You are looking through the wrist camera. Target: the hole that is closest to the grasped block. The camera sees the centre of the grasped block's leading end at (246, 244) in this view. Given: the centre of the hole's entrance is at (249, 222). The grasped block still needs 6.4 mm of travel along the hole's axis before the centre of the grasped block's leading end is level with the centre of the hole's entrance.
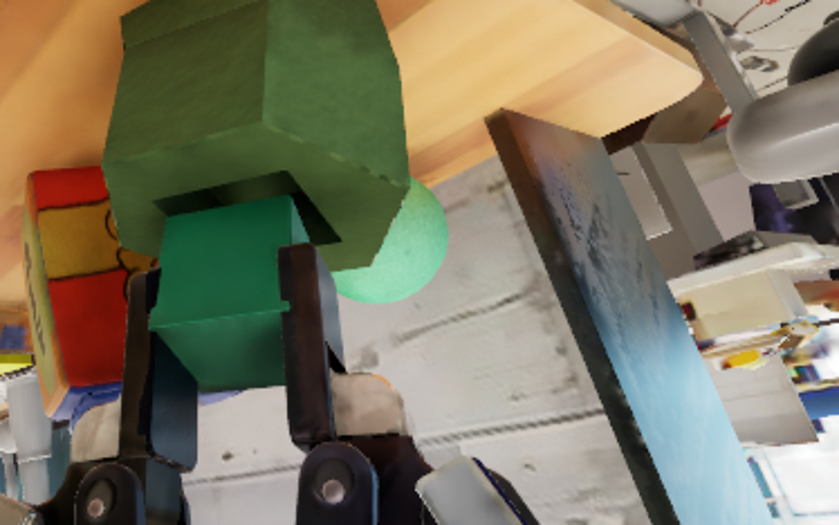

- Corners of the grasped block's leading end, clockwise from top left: (165, 216), (290, 192), (322, 271), (210, 288)
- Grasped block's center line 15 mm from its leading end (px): (244, 298)
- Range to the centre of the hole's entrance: 16.0 cm
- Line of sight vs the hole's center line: 61°
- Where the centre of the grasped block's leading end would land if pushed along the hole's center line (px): (248, 220)
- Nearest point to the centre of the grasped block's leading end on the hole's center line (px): (248, 245)
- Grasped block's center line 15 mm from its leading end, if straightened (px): (243, 304)
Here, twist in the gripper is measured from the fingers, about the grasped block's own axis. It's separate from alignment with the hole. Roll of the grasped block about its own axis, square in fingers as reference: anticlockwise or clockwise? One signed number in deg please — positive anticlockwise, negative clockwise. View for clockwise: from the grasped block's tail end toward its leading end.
-1
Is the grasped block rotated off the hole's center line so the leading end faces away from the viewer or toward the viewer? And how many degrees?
11° away
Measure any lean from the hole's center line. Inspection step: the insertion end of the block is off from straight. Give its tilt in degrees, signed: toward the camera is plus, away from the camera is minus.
-11°
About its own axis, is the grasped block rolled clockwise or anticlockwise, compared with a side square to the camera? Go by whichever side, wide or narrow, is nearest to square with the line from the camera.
Anticlockwise
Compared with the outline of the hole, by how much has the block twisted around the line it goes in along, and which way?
Clockwise, 8°.
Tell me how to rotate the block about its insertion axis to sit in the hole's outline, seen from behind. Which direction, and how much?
Counterclockwise, 8 degrees
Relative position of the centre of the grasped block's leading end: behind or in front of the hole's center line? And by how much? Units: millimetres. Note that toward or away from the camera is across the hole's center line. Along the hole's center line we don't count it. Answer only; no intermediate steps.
1 mm in front
